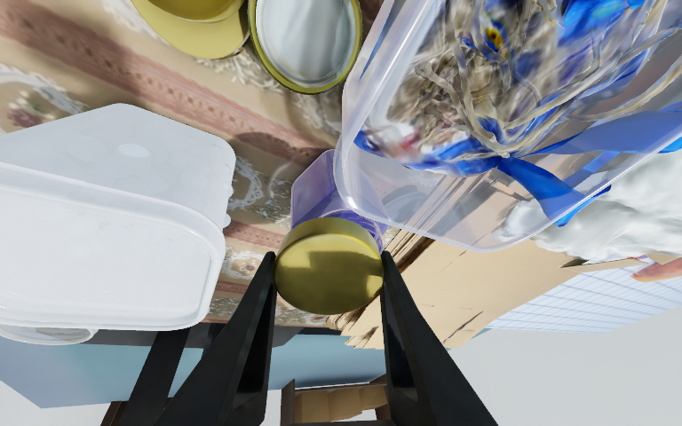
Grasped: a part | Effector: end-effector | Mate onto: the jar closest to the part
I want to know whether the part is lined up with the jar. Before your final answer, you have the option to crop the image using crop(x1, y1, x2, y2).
crop(220, 100, 430, 310)
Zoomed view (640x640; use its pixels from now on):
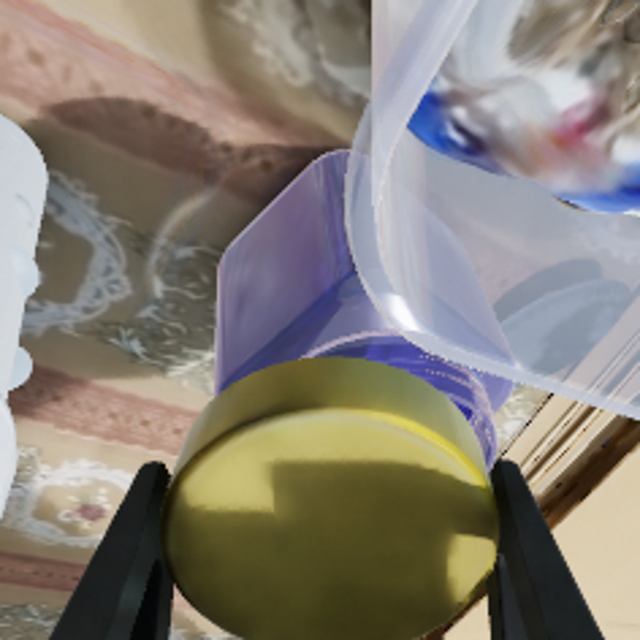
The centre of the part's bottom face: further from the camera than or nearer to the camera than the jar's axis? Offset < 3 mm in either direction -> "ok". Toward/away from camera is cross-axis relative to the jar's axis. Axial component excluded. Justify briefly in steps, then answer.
Leading end at [332, 487], jar at [386, 468]
Gap along the axis ≈ 16.5 mm
Pushed straight on, it lands at [323, 421]
Its miss has a component of 57.8 px nearer to the camera
Scale that way ≈ 2.94 px/mm
Offset = 57.8 / 2.94 = 19.7 mm
So: nearer
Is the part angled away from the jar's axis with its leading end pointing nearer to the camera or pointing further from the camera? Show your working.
Leading end at [332, 487]
10 mm back along its center line: [331, 526]
If it were straight, that would be at [338, 533]
The difference has a component of 7.4 px nearer to the camera
At about 3.16 px/mm, that's 7.4 / 3.16 = 2.3 mm
Its rear end leans asin(2.3 / 10) = 13° that way, so its leading end points further from the camera
So: further
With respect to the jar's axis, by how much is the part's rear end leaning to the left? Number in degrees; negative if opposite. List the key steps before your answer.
Leading end at [332, 487]
10 mm back along its center line: [331, 526]
If it were straight, that would be at [338, 533]
The difference has a component of 5.1 px to the left
At about 5.74 px/mm, that's 5.1 / 5.74 = 0.9 mm
Its rear end leans asin(0.9 / 10) = 5° that way, so its leading end points to the right
So: +5
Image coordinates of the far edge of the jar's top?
[394, 530]
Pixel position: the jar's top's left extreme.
[272, 489]
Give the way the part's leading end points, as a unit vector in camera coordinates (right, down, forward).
[-0.03, -0.49, 0.87]
